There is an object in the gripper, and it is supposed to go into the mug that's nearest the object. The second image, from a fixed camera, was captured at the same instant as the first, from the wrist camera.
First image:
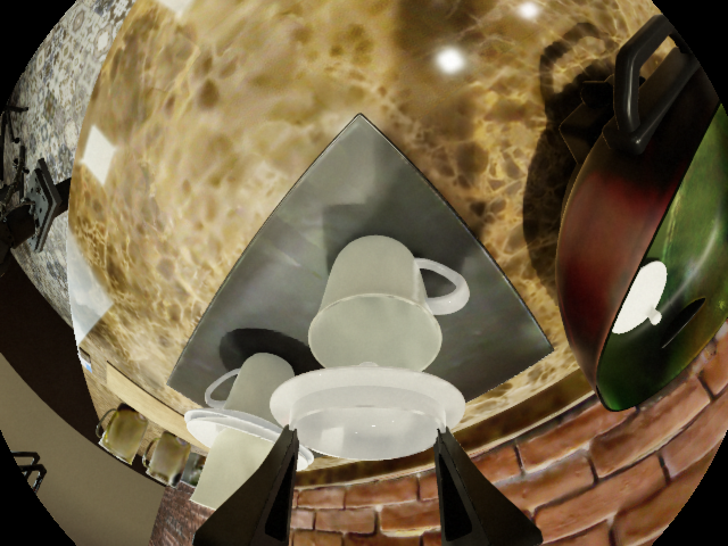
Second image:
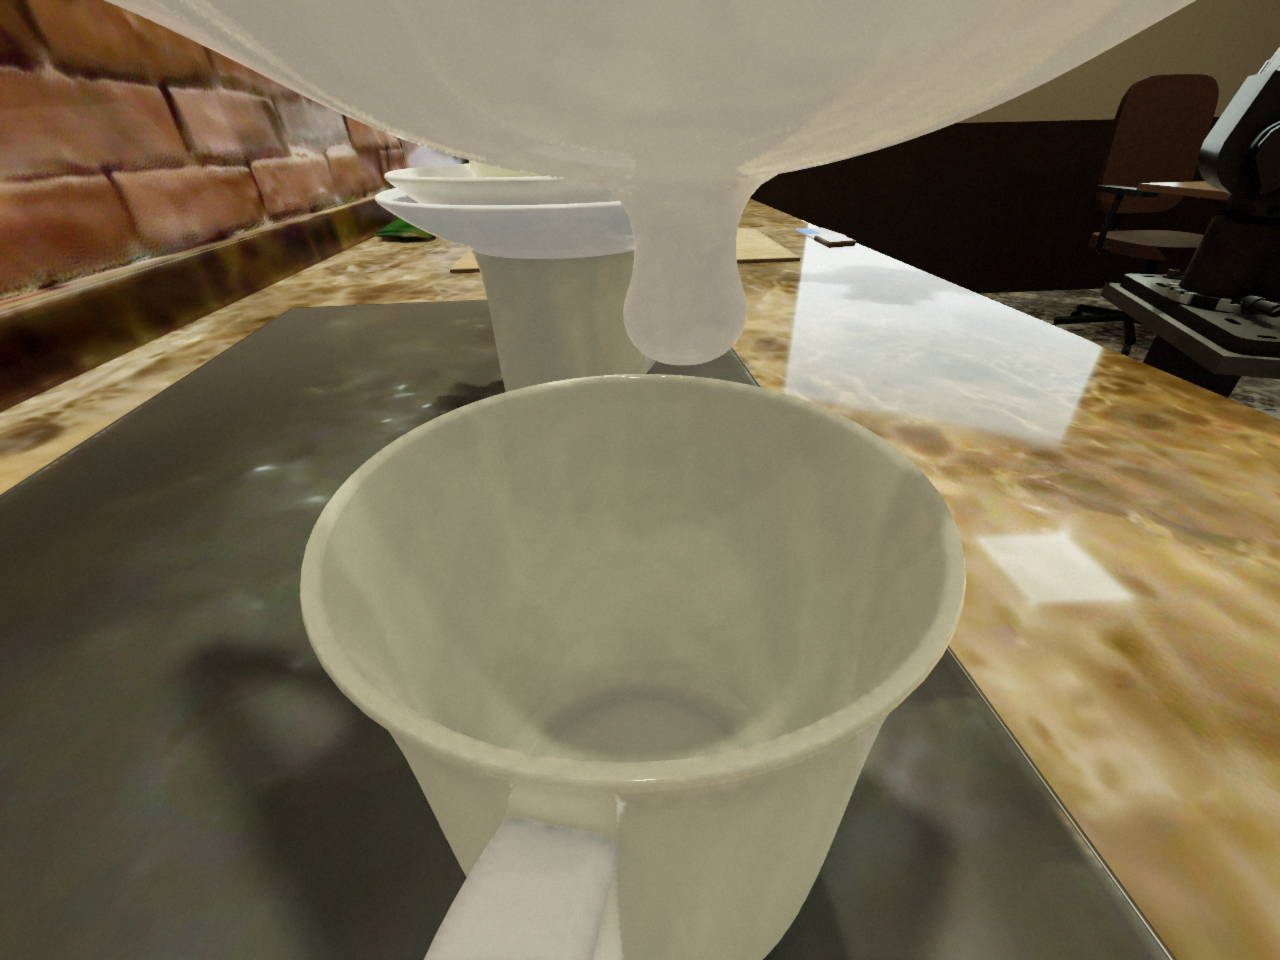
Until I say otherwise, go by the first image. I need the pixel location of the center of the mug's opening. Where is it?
(374, 347)

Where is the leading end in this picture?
(368, 365)

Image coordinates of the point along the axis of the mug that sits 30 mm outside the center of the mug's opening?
(374, 385)

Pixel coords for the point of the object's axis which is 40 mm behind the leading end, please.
(367, 427)

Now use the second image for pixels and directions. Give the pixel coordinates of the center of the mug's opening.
(632, 484)

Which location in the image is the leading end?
(684, 358)

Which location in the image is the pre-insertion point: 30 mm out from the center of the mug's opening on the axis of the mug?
(625, 271)

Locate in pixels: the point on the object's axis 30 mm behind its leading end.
(685, 57)

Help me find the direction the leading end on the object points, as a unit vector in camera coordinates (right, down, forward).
[0.04, 0.84, 0.55]

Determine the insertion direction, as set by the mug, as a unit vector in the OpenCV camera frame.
[0.02, 0.84, 0.54]

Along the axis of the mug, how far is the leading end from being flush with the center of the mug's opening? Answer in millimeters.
19.8 mm

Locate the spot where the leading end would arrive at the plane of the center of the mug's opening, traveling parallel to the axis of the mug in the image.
(681, 488)

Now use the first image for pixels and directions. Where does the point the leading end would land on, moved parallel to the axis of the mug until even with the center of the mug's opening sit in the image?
(369, 340)

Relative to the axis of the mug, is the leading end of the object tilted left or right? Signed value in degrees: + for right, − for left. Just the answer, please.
-1

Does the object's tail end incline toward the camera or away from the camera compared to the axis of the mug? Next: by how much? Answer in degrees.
Away, 1°

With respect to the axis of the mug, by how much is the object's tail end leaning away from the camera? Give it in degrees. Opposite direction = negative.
+1

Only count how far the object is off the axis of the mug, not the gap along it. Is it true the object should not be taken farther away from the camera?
No

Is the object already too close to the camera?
Yes

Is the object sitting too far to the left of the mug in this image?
Yes

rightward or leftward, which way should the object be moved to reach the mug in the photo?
rightward

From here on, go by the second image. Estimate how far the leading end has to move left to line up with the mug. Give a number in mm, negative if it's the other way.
+7.2
